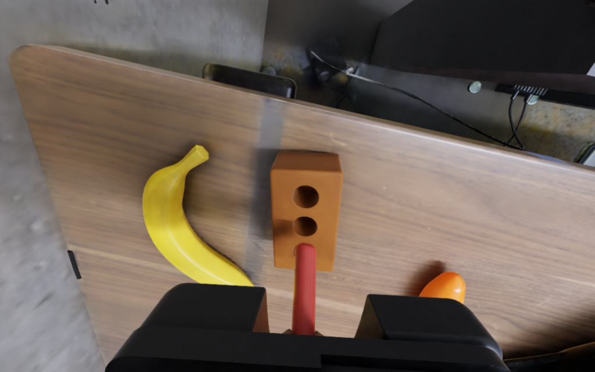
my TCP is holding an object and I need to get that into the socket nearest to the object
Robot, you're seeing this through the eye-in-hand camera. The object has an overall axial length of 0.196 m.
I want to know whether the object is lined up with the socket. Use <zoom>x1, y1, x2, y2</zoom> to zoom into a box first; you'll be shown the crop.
<zoom>230, 180, 390, 340</zoom>
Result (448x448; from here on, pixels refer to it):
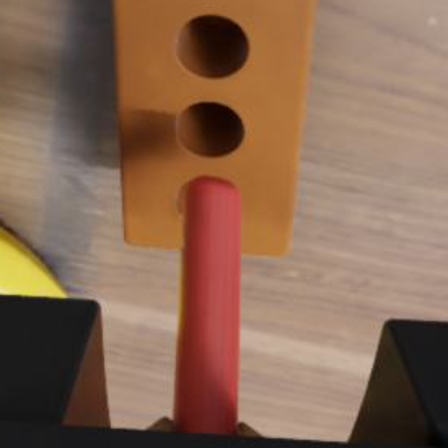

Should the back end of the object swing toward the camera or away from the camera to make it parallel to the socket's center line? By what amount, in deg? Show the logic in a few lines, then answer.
Leading end at (212, 181)
50 mm back along its center line: (188, 390)
If it were straight, that would be at (199, 351)
The difference has a component of 53.5 px away from the camera
At about 3.17 px/mm, that's 53.5 / 3.17 = 16.9 mm
Its back end leans asin(16.9 / 50) = 20° that way, so its leading end points toward the camera
Answer: Toward, 20°

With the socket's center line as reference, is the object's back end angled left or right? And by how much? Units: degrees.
Left, 2°

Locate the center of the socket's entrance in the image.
(209, 130)

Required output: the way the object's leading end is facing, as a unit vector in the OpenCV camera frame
[0.13, -0.72, 0.68]

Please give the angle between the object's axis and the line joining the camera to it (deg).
60°

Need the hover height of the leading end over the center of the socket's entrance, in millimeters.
22.0 mm

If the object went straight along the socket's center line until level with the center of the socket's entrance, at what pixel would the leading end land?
(216, 131)
